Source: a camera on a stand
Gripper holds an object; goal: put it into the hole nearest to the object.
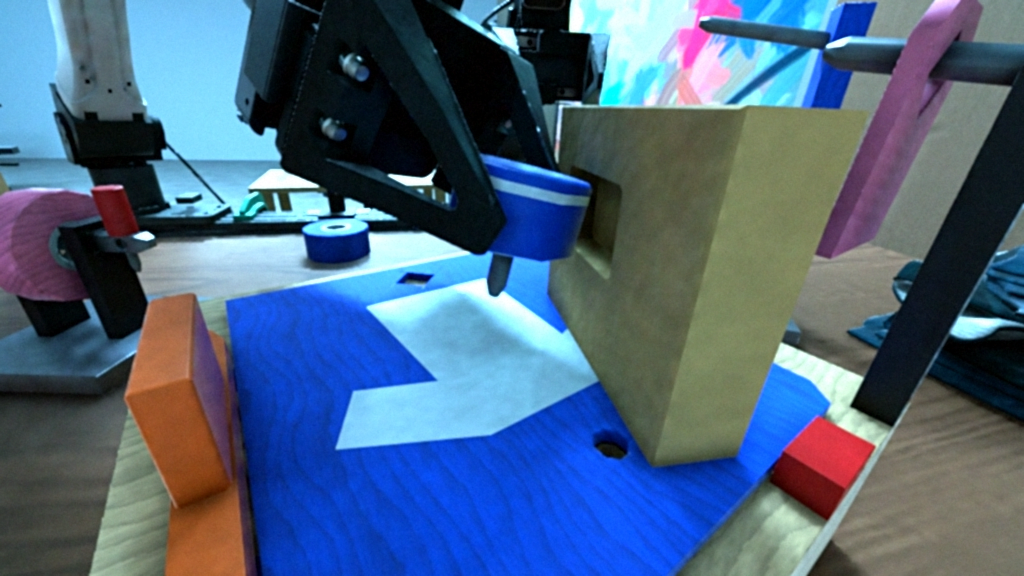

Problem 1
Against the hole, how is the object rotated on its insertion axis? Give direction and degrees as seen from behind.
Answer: Anticlockwise 3°

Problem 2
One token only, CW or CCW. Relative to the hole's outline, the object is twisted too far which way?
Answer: CCW

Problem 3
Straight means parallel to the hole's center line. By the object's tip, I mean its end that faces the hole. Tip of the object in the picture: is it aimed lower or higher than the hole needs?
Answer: lower
